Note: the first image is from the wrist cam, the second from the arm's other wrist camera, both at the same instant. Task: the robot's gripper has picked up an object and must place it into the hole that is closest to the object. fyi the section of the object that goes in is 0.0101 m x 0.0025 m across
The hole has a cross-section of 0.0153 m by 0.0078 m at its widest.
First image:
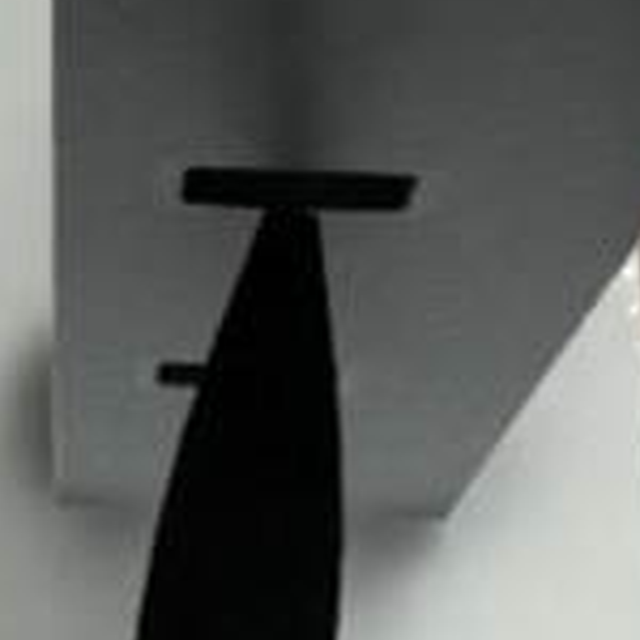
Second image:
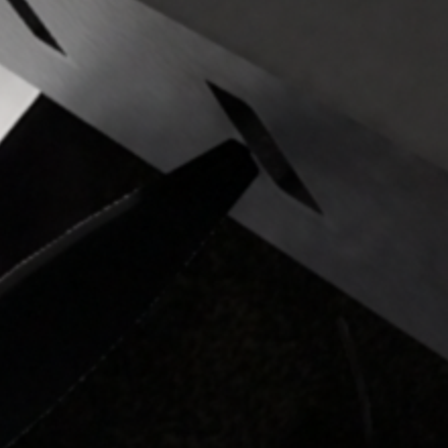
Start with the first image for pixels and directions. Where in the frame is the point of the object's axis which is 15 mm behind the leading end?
(264, 435)

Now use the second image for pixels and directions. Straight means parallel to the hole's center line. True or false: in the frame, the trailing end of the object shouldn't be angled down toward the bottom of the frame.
False

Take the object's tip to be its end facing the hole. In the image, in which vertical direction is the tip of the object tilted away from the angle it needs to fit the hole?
Down

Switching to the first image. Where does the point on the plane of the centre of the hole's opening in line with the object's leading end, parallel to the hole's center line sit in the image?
(291, 193)

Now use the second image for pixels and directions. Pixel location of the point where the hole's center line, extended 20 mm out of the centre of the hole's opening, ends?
(100, 306)

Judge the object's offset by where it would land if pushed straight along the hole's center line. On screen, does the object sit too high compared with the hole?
Yes

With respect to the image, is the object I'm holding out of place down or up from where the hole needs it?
up

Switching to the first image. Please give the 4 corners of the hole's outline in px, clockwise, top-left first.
(184, 165), (421, 174), (405, 214), (178, 206)

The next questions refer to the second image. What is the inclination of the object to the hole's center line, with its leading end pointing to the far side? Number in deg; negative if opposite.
3

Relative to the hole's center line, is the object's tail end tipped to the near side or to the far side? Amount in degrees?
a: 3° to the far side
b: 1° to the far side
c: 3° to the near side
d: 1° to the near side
c

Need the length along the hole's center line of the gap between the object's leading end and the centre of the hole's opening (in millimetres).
1.4

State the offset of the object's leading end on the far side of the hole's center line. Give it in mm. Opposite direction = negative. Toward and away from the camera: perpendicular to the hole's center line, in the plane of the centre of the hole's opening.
0.2

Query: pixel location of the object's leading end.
(247, 153)

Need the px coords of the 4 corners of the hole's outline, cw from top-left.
(199, 75), (249, 104), (327, 218), (276, 187)

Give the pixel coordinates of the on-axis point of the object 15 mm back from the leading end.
(119, 264)

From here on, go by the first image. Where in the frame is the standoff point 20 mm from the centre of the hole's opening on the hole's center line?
(286, 489)

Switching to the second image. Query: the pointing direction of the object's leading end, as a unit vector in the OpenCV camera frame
[0.75, -0.64, 0.17]

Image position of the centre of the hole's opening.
(263, 147)

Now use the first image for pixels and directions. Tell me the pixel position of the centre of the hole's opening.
(297, 190)

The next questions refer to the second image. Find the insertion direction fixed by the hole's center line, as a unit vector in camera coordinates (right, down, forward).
[0.71, -0.69, 0.11]

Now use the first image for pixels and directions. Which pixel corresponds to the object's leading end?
(290, 213)

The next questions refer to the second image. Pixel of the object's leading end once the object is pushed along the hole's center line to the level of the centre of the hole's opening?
(258, 143)

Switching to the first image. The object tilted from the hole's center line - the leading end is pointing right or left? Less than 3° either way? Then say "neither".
Right

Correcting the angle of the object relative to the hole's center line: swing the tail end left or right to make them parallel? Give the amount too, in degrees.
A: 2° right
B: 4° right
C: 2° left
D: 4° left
B
